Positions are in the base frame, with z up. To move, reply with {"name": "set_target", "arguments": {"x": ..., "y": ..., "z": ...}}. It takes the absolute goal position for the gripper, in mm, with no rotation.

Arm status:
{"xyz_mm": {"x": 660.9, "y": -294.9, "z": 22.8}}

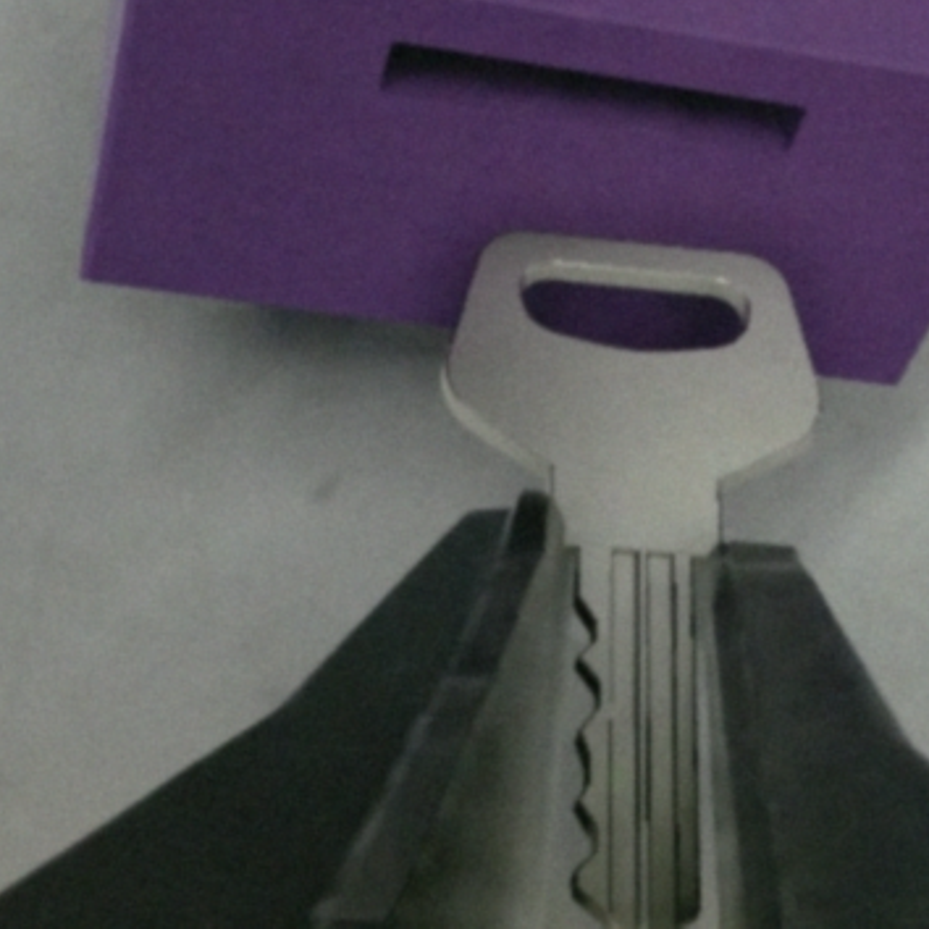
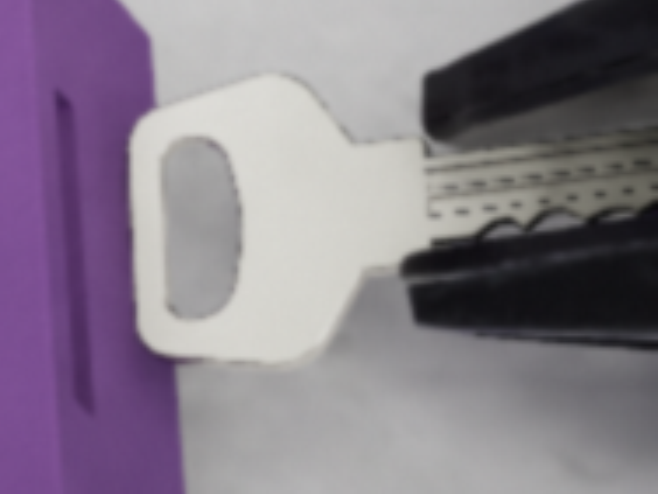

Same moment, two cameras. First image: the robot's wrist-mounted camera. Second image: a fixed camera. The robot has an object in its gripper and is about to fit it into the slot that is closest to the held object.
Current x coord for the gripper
660.9
